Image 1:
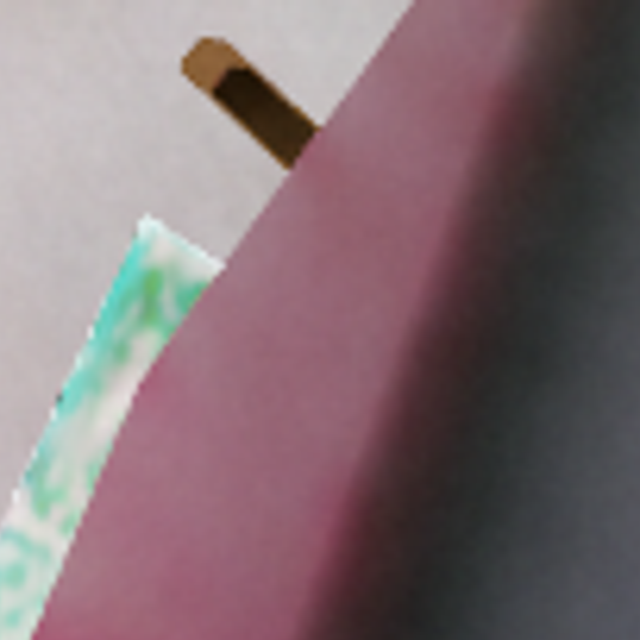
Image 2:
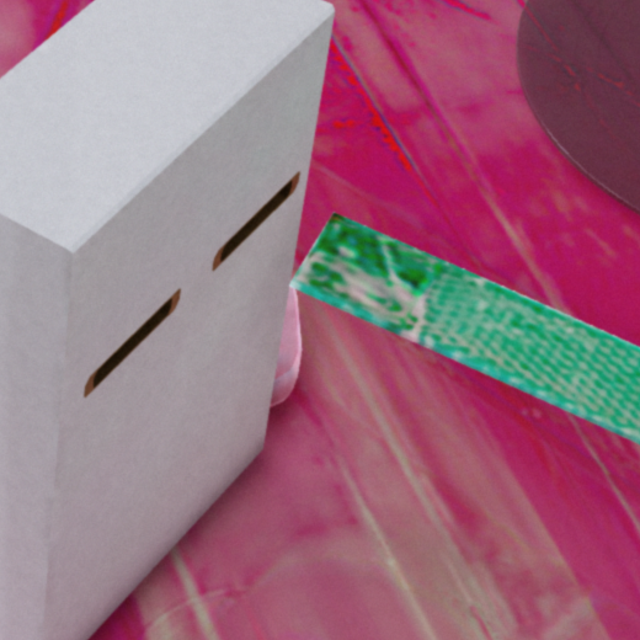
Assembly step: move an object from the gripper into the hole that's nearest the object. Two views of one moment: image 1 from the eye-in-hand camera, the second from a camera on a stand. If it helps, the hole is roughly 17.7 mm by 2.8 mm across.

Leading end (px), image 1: (266, 301)
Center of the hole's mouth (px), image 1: (346, 188)
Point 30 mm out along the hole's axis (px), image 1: (60, 588)
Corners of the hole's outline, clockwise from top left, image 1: (234, 54), (485, 287), (454, 318), (206, 90)
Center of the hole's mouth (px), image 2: (256, 220)
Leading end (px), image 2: (311, 248)
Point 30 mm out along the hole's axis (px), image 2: (450, 319)
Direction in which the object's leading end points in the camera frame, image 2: [-0.88, -0.44, 0.18]
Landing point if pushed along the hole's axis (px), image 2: (256, 220)
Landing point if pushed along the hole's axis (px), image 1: (346, 189)

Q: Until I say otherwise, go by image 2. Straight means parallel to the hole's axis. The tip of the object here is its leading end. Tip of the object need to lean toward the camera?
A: No

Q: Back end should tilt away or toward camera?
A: toward

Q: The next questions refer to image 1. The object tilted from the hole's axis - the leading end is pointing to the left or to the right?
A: Left

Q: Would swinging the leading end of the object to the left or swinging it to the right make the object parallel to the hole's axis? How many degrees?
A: Right, 9°
